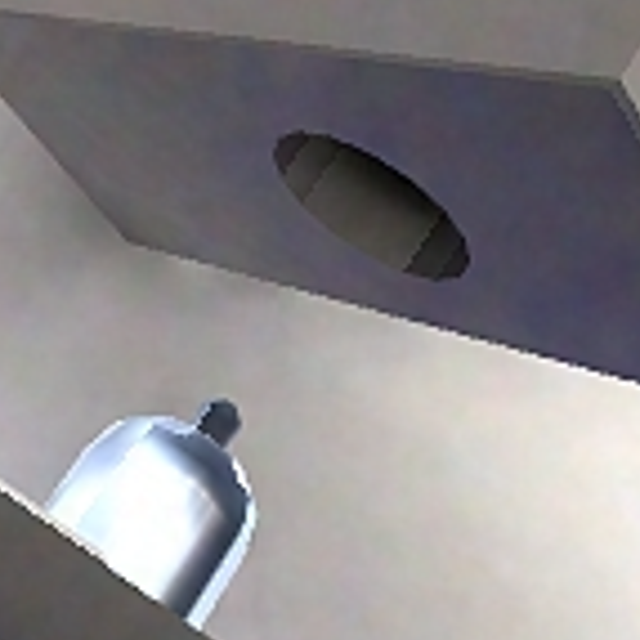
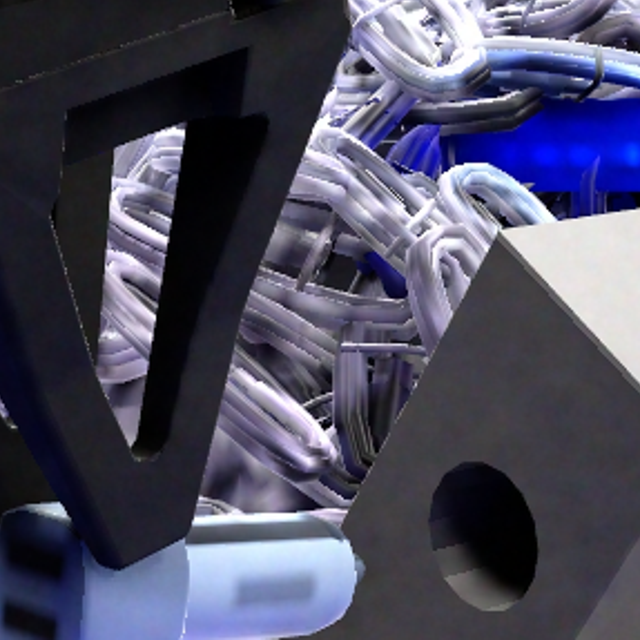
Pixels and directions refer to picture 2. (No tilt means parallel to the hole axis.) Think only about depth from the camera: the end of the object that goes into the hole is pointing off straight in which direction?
Away from the camera
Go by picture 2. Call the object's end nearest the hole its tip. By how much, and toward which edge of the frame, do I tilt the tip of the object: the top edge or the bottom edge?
8° toward the top edge
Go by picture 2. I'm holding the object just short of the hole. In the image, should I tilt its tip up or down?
Up
